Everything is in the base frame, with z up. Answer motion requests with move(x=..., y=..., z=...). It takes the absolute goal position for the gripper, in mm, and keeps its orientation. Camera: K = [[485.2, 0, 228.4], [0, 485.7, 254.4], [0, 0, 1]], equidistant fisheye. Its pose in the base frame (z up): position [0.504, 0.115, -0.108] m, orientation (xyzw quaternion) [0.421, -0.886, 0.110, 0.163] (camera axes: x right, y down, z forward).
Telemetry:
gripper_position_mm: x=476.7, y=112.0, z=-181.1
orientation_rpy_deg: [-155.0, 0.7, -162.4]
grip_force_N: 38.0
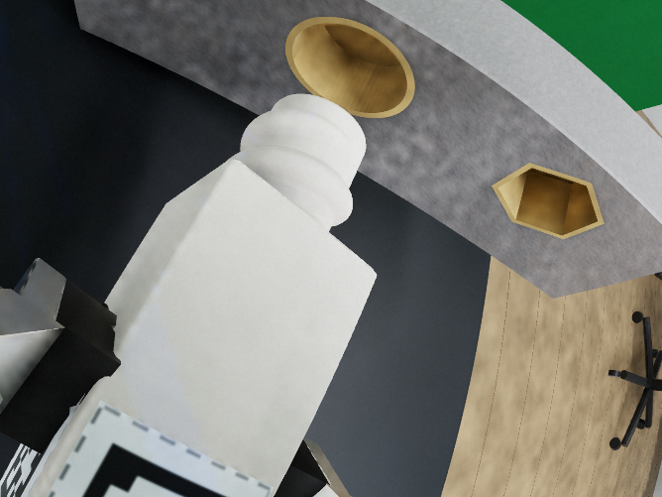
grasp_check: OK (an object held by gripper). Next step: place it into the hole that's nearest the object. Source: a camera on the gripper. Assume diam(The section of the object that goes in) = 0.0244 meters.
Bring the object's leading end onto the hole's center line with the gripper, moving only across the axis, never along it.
move(x=477.2, y=112.2, z=-180.8)
